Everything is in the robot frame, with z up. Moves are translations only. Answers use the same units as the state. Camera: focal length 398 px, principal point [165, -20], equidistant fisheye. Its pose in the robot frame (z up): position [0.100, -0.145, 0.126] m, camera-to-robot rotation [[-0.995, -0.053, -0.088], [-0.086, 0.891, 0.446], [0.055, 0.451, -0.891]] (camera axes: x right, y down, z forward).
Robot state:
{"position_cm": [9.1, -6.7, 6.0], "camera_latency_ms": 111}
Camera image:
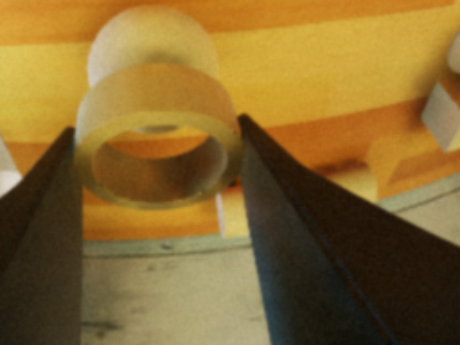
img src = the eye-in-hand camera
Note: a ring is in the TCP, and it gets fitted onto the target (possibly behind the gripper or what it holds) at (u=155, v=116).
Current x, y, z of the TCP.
[9.1, -6.7, 6.0]
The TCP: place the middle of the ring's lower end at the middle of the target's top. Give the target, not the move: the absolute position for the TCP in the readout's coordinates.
[9.1, -6.5, 5.6]
